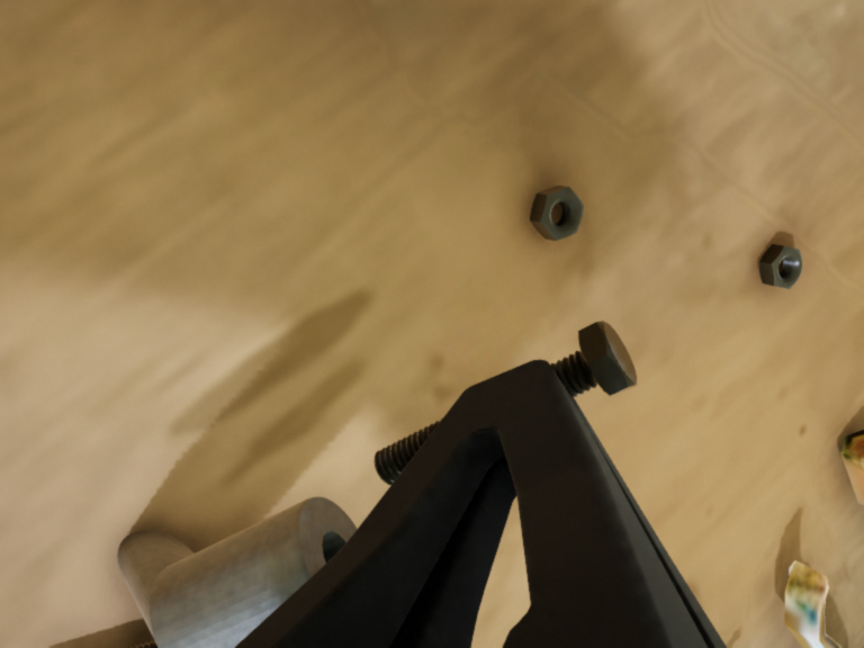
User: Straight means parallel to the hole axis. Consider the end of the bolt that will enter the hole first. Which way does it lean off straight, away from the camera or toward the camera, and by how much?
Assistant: Away from the camera, 4°
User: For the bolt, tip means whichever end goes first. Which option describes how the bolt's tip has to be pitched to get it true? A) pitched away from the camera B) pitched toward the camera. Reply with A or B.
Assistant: B
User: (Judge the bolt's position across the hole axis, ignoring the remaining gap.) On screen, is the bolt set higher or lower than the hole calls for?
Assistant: higher
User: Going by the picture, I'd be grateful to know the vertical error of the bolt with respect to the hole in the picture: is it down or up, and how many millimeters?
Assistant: Up, 9.5 mm
